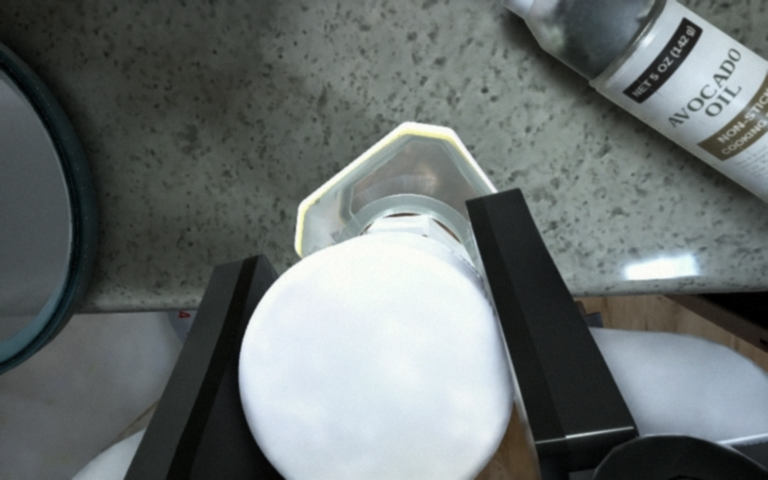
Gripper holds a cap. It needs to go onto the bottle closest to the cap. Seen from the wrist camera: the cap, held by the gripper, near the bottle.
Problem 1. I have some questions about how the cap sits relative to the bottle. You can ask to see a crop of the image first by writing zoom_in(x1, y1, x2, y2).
zoom_in(280, 170, 590, 480)
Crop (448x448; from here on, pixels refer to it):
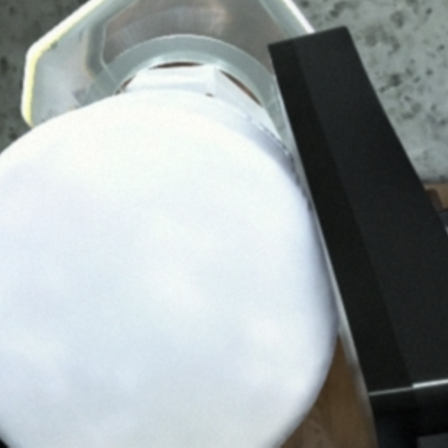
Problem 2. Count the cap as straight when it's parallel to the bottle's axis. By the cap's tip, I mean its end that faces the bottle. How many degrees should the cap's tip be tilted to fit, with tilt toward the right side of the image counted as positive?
-4°
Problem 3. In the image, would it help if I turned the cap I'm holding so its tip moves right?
No
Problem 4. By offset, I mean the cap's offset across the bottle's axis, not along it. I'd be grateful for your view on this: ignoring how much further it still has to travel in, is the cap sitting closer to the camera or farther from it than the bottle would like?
farther
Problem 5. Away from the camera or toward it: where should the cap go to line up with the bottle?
Toward it
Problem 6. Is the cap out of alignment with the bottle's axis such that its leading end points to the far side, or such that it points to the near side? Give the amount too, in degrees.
7° to the far side
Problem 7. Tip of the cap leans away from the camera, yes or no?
Yes
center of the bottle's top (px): [177, 187]
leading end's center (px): [164, 237]
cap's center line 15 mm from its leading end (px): [143, 278]
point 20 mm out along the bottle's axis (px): [167, 252]
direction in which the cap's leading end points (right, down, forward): [0.14, -0.03, 0.99]
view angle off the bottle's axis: 17°
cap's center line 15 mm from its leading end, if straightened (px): [153, 303]
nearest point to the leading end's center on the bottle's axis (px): [173, 212]
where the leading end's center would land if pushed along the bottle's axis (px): [169, 209]
